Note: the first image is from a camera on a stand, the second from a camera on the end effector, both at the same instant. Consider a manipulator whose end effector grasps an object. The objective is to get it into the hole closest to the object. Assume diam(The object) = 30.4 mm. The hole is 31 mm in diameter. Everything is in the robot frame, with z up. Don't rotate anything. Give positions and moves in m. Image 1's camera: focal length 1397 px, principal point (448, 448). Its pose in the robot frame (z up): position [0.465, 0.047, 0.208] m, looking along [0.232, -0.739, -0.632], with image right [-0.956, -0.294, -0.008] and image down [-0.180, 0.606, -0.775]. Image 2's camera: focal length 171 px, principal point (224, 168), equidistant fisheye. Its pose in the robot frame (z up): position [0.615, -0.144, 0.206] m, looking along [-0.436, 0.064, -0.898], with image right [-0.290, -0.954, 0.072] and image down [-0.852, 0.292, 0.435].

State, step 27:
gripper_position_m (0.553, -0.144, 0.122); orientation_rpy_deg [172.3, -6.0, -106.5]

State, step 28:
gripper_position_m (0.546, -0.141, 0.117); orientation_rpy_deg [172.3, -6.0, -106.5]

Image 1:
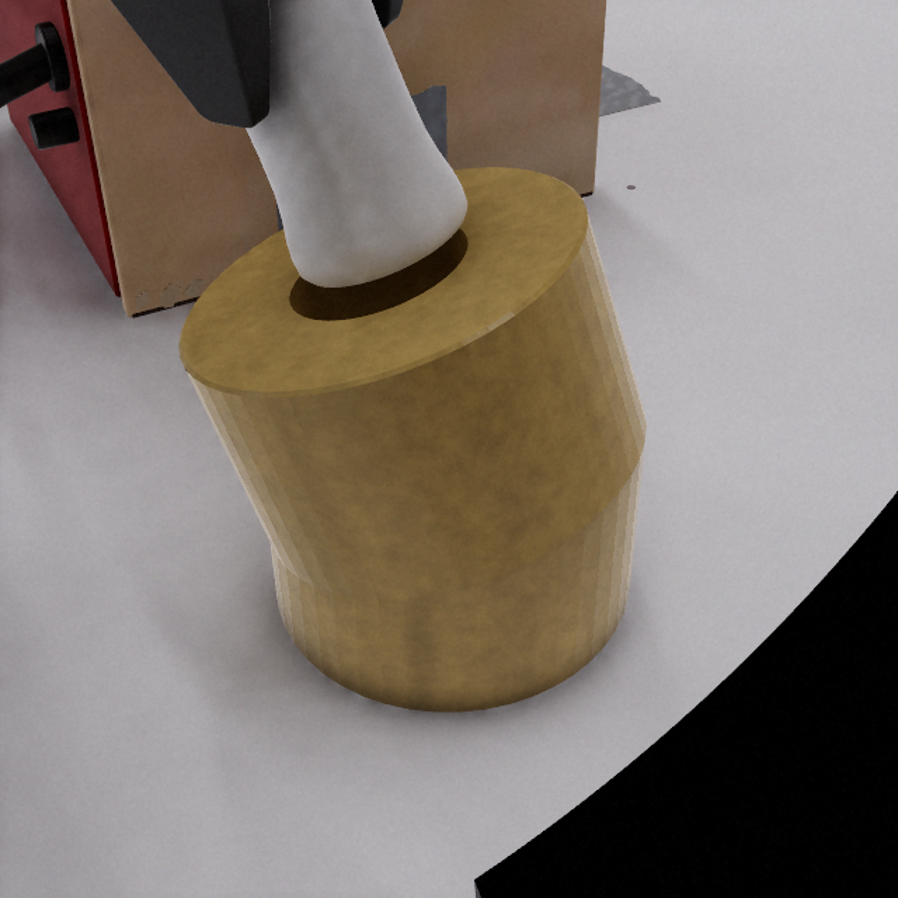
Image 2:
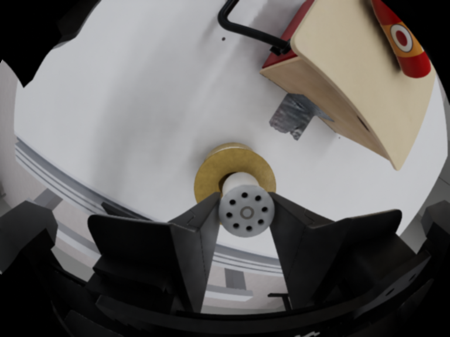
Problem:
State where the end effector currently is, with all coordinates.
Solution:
(0.546, -0.141, 0.117)
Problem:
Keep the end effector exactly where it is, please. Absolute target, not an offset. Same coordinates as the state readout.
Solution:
(0.546, -0.141, 0.117)
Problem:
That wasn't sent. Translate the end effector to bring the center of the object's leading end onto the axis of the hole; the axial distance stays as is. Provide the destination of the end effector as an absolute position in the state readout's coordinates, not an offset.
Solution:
(0.547, -0.136, 0.117)
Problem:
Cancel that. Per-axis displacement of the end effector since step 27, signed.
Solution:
(-0.007, 0.003, -0.005)
